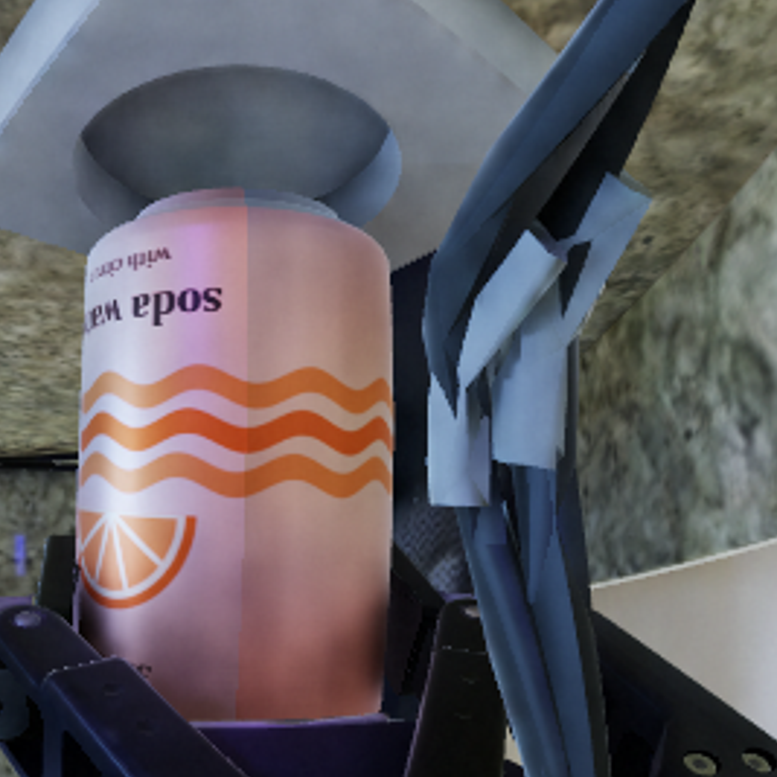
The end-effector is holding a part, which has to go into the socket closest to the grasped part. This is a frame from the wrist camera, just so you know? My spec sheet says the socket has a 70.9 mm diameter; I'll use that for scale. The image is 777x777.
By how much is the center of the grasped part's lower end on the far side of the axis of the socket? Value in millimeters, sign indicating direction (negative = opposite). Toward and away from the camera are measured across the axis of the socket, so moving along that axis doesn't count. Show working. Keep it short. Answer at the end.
Leading end at [237, 225], socket at [236, 180]
Gap along the axis ≈ 5.4 mm
Pushed straight in, it lands at [237, 205]
Its miss has a component of 25.7 px to the far side
Scale that way ≈ 2.55 px/mm
Offset = 25.7 / 2.55 = 10.1 mm
Answer: +10.1
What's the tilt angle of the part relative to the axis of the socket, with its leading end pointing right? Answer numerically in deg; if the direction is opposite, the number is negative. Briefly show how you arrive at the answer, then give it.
Leading end at [237, 225]
50 mm back along its center line: [236, 451]
If it were straight, that would be at [240, 443]
The difference has a component of 4.4 px left
At about 4.88 px/mm, that's 4.4 / 4.88 = 0.9 mm
Its back end leans asin(0.9 / 50) = 1° that way, so its leading end points right
Answer: +1
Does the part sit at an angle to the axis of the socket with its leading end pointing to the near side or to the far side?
Near side
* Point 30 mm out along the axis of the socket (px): [239, 304]
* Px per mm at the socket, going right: 4.6
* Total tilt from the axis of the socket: 13 degrees
